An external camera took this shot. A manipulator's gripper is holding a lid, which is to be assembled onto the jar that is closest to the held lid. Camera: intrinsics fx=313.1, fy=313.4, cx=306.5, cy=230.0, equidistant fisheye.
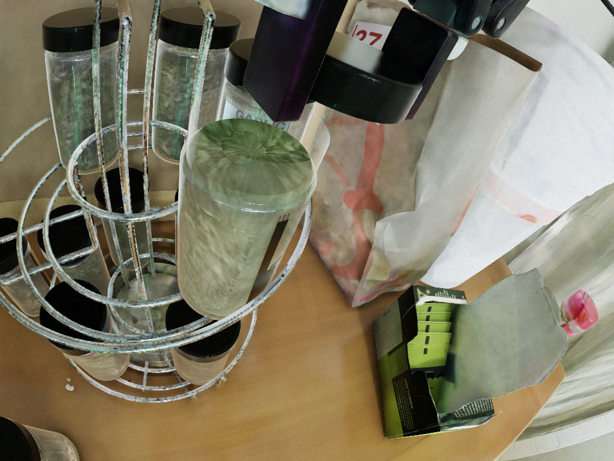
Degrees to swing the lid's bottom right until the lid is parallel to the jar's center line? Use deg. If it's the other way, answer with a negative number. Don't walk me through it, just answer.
0
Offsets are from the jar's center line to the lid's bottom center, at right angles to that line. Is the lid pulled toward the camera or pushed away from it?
pushed
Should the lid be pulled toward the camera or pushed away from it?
pulled
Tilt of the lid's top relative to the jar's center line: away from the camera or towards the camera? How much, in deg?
1° away
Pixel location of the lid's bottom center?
(340, 84)
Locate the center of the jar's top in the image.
(253, 151)
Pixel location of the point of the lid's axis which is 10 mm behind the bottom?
(353, 56)
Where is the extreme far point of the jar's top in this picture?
(267, 123)
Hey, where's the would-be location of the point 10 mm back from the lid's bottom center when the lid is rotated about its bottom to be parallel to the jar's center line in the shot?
(353, 56)
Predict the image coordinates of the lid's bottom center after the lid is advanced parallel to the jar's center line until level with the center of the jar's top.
(316, 139)
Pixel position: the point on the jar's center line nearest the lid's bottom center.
(272, 84)
